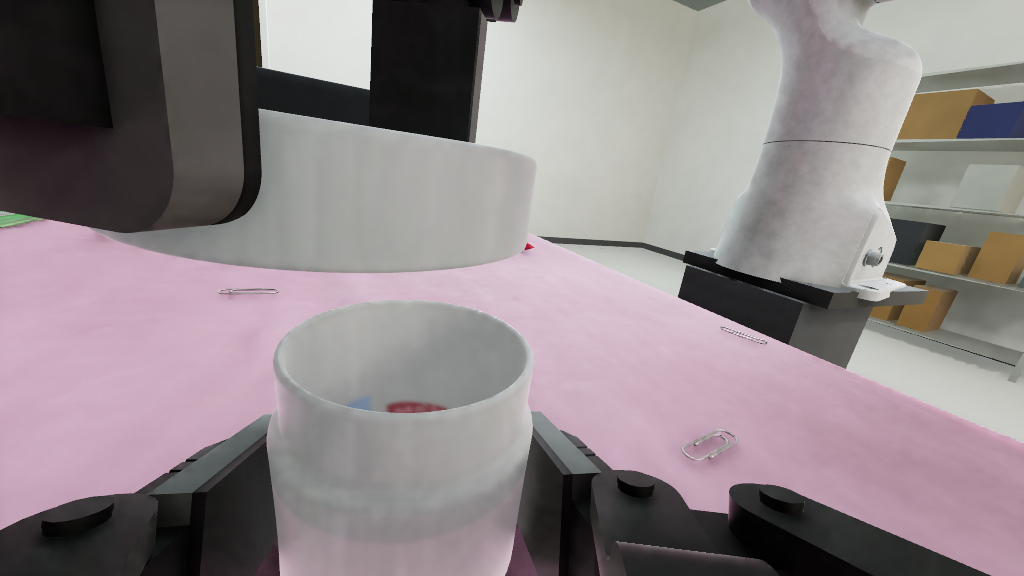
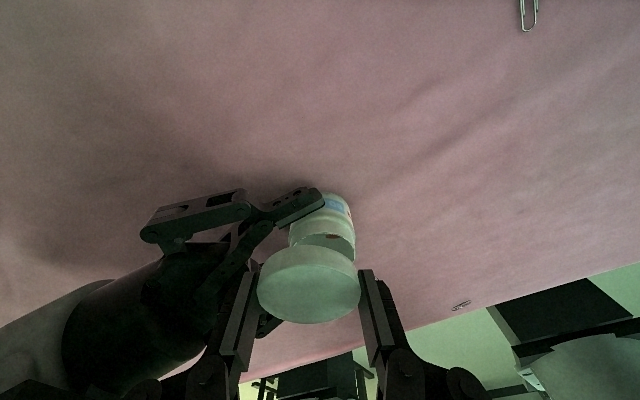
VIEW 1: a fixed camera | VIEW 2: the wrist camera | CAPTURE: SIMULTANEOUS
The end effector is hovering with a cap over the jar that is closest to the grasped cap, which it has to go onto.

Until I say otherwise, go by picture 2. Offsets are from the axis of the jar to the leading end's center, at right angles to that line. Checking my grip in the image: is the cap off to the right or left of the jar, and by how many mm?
Left, 8.0 mm
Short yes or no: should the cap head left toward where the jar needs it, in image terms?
No
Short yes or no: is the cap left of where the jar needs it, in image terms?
Yes
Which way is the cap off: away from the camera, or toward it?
toward
